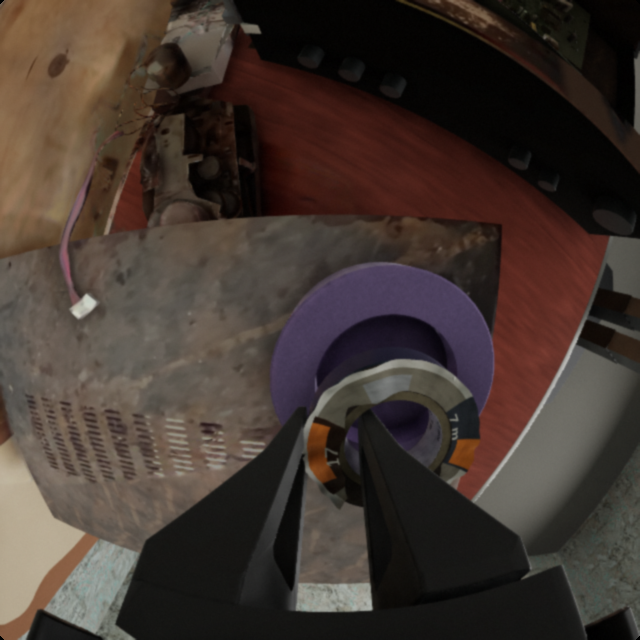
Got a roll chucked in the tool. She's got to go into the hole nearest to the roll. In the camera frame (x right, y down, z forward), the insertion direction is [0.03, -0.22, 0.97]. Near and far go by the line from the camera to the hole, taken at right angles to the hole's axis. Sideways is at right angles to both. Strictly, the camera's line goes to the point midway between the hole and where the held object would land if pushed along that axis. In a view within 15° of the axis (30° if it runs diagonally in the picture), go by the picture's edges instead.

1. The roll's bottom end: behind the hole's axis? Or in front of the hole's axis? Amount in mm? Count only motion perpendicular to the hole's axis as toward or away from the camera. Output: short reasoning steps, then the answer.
Leading end at (386, 422), hole at (388, 386)
Gap along the axis ≈ 15.6 mm
Pushed straight in, it lands at (380, 403)
Its miss has a component of 13.0 px away from the viewer
Scale that way ≈ 2.01 px/mm
Offset = 13.0 / 2.01 = 6.5 mm
Answer: behind, 6.5 mm
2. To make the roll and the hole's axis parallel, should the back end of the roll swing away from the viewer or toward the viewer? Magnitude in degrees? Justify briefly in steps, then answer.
If it were straight, the roll would be seen about 33° from end-on
It's seen about 29° from end-on
Its back end leans 33 - 29 = 4° toward the viewer, so its leading end points away from the viewer
Answer: away, 4 deg
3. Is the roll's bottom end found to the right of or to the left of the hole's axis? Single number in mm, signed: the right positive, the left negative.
-5.7
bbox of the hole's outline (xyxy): [314, 314, 457, 446]
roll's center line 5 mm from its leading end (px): (388, 428)
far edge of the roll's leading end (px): (407, 477)
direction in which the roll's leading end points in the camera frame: [0.05, -0.15, 0.99]
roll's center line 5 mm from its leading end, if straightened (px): (389, 429)
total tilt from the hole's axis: 4 deg
